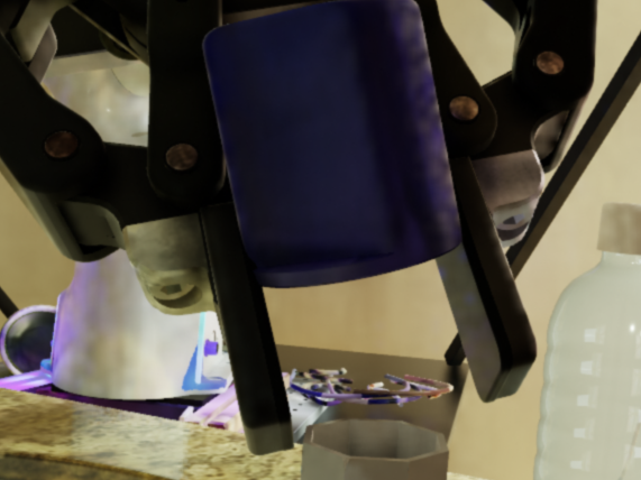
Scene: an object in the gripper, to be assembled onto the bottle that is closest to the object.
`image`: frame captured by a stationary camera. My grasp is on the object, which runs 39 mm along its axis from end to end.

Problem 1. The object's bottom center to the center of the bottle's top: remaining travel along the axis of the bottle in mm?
26.7 mm

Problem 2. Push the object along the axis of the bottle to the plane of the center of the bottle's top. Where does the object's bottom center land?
(346, 416)

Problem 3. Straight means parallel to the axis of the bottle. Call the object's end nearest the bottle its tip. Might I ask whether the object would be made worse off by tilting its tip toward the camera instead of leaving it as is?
No

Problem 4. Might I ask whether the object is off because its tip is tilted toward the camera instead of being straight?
No

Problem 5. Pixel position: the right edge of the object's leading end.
(463, 239)

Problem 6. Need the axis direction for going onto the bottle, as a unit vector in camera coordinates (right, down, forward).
[-0.08, 0.99, 0.14]

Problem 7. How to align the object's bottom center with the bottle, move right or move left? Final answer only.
Right

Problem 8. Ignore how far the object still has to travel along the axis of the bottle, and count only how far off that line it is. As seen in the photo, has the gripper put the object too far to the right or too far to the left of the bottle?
It has put it too far to the left.

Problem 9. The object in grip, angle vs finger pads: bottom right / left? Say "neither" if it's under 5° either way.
neither

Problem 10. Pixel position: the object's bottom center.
(357, 258)

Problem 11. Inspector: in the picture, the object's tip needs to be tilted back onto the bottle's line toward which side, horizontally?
Left

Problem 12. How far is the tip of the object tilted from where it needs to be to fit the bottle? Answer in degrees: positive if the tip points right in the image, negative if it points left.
+15°

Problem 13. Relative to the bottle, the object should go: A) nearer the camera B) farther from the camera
A

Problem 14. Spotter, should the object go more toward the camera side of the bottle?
Yes

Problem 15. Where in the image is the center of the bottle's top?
(376, 437)
